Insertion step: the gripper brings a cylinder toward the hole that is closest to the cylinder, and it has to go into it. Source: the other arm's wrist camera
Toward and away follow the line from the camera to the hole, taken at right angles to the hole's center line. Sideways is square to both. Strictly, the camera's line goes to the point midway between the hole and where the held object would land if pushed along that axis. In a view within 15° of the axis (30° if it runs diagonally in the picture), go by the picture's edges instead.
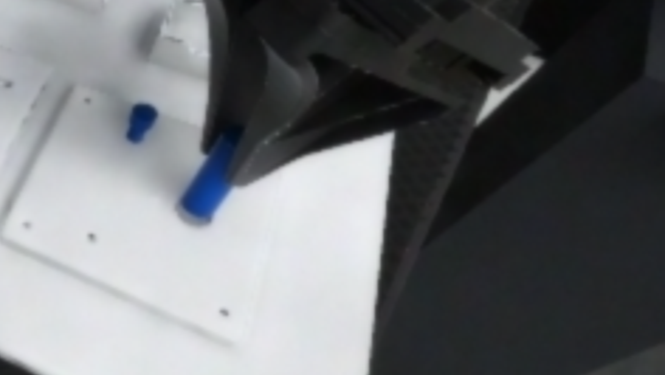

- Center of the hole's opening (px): (193, 211)
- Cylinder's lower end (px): (197, 204)
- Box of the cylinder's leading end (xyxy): [180, 190, 215, 218]
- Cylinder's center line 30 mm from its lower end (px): (224, 166)
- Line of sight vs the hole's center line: 39°
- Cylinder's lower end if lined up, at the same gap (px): (197, 205)
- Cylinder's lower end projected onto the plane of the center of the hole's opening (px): (194, 210)
